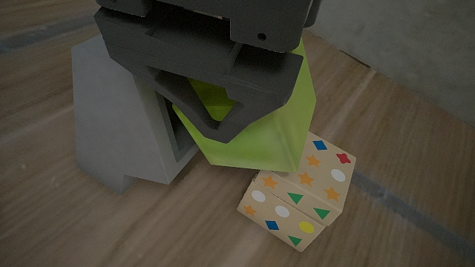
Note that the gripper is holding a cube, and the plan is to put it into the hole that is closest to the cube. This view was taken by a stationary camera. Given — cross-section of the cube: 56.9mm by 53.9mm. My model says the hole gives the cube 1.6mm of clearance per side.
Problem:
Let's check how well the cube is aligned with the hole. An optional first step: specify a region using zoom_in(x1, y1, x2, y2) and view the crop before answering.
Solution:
zoom_in(120, 0, 360, 240)
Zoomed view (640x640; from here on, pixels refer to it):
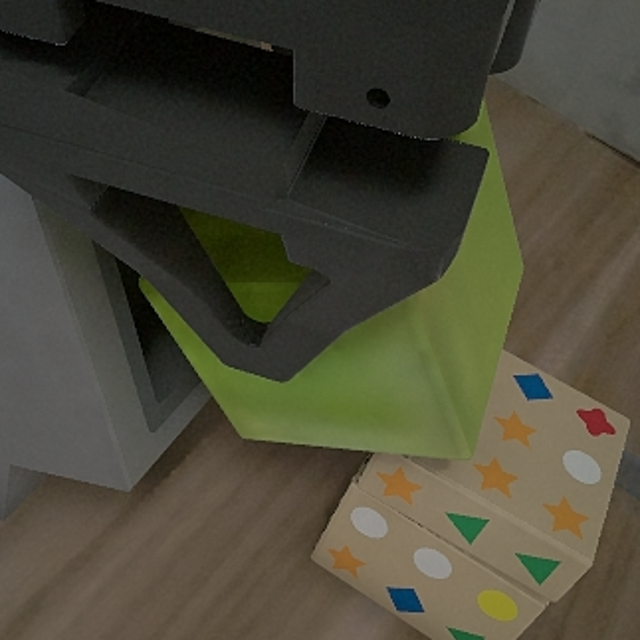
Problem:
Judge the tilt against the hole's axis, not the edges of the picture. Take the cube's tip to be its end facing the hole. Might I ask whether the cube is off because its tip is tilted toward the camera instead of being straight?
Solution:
No
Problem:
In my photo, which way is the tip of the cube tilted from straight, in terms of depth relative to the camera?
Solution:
Away from the camera
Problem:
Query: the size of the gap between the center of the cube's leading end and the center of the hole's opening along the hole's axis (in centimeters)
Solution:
0.81 cm
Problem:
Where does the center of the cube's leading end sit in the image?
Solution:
(239, 274)
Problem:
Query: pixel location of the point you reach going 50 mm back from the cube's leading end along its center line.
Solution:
(445, 275)
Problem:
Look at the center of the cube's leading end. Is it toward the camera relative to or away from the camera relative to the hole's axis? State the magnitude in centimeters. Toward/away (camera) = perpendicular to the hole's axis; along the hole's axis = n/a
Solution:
Away, 0.53 cm
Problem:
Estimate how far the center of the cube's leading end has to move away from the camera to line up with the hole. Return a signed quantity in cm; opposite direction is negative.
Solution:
-0.53
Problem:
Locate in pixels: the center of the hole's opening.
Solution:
(200, 231)
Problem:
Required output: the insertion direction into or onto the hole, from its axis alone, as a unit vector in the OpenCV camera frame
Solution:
[-0.90, -0.13, 0.42]
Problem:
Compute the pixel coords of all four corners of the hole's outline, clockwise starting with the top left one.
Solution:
(88, 164), (240, 65), (278, 277), (157, 406)
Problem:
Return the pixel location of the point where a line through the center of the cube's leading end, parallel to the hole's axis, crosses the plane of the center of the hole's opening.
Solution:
(209, 271)
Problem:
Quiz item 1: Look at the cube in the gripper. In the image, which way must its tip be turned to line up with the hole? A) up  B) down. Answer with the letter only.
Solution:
A
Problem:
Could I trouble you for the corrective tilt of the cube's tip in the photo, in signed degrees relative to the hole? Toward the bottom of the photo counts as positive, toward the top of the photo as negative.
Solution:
-5°
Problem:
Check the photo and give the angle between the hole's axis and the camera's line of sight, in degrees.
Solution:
57°
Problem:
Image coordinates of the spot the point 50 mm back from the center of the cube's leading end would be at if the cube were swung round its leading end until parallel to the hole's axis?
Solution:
(446, 295)
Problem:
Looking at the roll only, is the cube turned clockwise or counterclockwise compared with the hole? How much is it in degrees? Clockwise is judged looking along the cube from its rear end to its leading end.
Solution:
Counterclockwise, 18°
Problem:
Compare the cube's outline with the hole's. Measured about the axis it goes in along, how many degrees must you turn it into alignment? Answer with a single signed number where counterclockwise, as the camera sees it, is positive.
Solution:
-18 degrees
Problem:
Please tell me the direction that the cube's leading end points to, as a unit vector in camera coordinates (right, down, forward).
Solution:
[-0.89, -0.05, 0.46]
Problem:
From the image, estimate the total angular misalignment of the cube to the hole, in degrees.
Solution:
5°
